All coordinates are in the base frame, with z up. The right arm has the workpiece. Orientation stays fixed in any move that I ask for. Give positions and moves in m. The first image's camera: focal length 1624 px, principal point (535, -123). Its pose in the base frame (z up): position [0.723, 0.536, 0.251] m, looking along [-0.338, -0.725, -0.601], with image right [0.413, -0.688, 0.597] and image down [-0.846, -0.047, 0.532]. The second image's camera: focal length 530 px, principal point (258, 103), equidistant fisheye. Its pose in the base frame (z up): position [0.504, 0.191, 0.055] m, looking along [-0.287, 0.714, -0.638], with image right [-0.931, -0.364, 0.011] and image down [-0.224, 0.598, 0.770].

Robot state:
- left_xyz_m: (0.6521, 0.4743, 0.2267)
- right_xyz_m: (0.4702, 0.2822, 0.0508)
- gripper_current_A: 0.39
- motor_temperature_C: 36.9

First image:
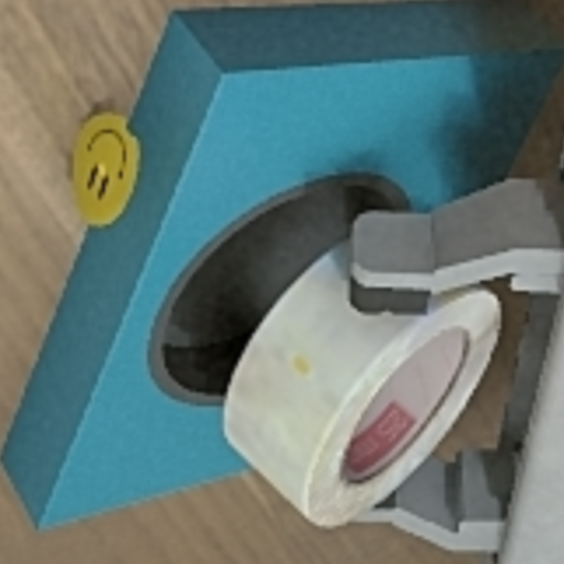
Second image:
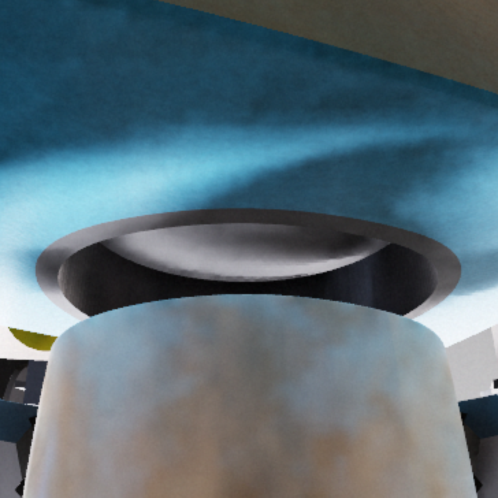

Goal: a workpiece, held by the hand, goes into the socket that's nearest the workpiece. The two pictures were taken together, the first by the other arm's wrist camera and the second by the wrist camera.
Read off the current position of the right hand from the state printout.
(0.4702, 0.2822, 0.0508)
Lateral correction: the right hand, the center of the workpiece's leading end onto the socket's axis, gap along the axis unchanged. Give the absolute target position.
(0.4697, 0.2832, 0.0508)
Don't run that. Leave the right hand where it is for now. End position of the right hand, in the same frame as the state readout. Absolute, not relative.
(0.4702, 0.2822, 0.0508)
